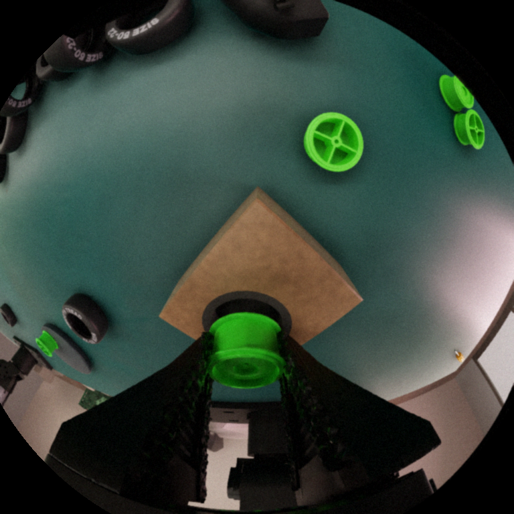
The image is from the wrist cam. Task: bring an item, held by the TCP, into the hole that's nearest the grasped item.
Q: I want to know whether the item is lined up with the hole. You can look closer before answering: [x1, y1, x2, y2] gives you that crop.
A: [170, 270, 310, 410]
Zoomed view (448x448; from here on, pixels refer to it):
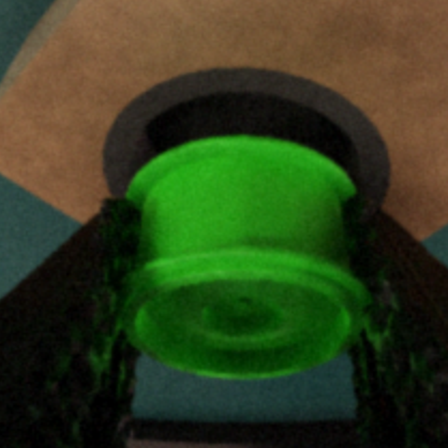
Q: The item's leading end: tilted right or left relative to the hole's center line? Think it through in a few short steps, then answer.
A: Leading end at (241, 207)
20 mm back along its center line: (243, 322)
If it were straight, that would be at (233, 318)
The difference has a component of 9.5 px right
At about 7.79 px/mm, that's 9.5 / 7.79 = 1.2 mm
Its tail end leans asin(1.2 / 20) = 3° that way, so its leading end points left
Final answer: left
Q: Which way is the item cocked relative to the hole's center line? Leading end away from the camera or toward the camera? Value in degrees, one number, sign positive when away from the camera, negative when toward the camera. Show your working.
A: Leading end at (241, 207)
20 mm back along its center line: (243, 322)
If it were straight, that would be at (233, 318)
The difference has a component of 3.5 px away from the camera
At about 3.84 px/mm, that's 3.5 / 3.84 = 0.9 mm
Its tail end leans asin(0.9 / 20) = 3° that way, so its leading end points toward the camera
Final answer: -3
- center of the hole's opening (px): (245, 182)
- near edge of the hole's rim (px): (252, 92)
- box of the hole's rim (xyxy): [129, 91, 362, 252]
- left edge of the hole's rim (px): (128, 171)
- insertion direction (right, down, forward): [0.01, -0.45, 0.89]
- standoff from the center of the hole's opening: 4.5 mm
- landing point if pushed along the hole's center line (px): (243, 186)
